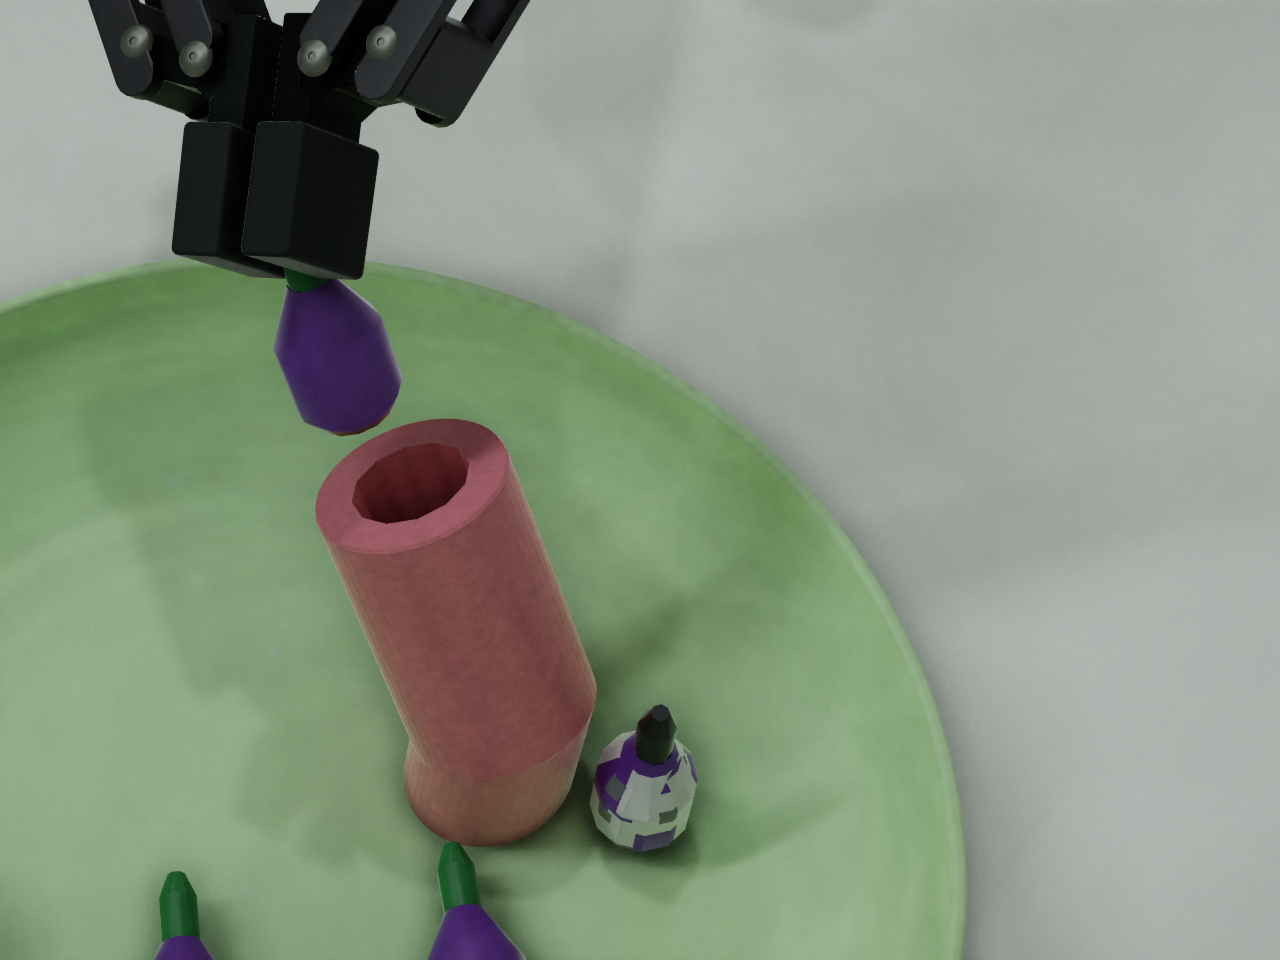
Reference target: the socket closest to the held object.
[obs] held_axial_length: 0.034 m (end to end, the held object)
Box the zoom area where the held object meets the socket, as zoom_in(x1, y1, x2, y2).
zoom_in(110, 170, 550, 610)
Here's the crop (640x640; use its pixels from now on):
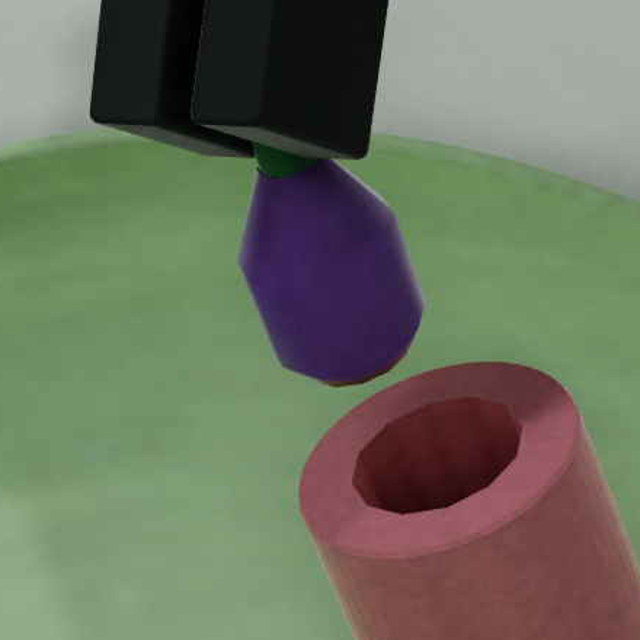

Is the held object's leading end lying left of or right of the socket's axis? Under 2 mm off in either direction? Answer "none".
Left

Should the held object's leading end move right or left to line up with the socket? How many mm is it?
Right, 3.3 mm

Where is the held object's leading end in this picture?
(357, 353)

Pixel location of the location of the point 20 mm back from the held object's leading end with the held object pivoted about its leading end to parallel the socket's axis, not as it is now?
(289, 188)

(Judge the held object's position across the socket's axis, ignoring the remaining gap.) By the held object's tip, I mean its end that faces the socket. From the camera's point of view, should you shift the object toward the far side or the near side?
The near side

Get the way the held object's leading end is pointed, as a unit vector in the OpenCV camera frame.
[0.24, 0.77, 0.59]

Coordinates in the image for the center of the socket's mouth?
(437, 454)

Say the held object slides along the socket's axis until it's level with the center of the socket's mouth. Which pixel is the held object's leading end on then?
(400, 455)

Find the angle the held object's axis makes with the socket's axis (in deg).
2°

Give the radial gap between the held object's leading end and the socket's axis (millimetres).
4.0 mm
